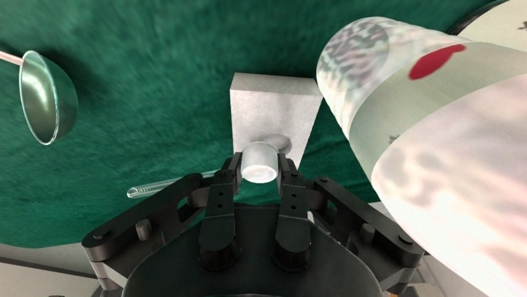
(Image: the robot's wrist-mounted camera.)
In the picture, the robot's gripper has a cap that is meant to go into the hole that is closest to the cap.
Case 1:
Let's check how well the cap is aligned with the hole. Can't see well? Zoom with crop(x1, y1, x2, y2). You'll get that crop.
crop(210, 80, 320, 190)
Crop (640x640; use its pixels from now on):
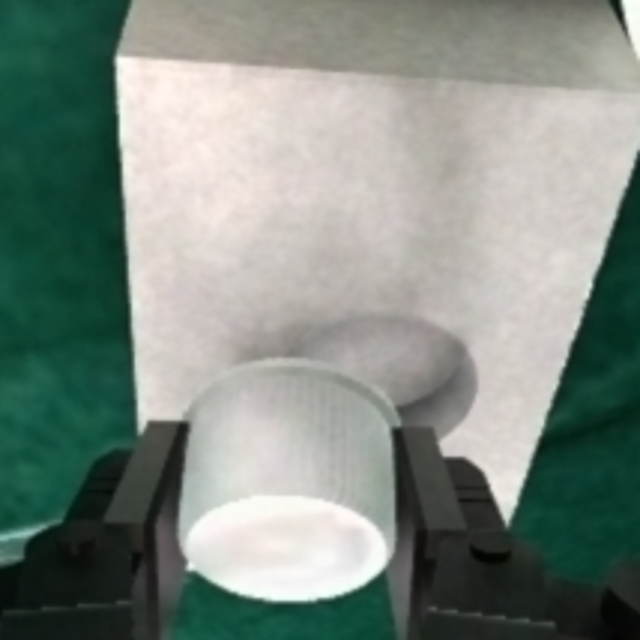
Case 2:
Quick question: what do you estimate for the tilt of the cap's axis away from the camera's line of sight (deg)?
52°
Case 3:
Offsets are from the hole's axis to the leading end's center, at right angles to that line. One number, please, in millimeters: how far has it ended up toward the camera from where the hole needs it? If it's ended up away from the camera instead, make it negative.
+7.4 mm
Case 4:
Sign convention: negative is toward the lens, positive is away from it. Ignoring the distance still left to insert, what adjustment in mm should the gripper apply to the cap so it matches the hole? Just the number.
7.4
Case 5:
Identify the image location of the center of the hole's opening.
(375, 390)
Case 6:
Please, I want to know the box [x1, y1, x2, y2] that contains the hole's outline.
[272, 311, 477, 459]
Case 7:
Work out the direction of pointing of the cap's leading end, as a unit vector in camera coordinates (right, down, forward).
[0.02, -0.77, 0.64]
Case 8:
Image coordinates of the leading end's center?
(291, 431)
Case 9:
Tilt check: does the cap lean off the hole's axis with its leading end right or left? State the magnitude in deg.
right, 2°
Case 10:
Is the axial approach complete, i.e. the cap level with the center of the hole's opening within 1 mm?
no
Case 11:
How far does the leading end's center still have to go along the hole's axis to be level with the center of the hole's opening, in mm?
16.2 mm
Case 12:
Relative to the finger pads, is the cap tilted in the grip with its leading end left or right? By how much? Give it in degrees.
0°
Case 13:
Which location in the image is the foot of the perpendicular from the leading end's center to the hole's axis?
(380, 460)
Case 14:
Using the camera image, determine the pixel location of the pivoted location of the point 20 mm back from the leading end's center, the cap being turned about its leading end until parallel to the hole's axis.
(289, 531)
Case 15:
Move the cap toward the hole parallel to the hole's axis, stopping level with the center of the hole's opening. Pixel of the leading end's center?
(292, 361)
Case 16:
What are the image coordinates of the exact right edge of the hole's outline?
(477, 387)
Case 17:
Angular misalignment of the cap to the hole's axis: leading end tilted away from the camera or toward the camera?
toward
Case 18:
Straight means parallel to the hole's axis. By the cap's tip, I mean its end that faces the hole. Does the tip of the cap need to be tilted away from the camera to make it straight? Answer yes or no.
yes
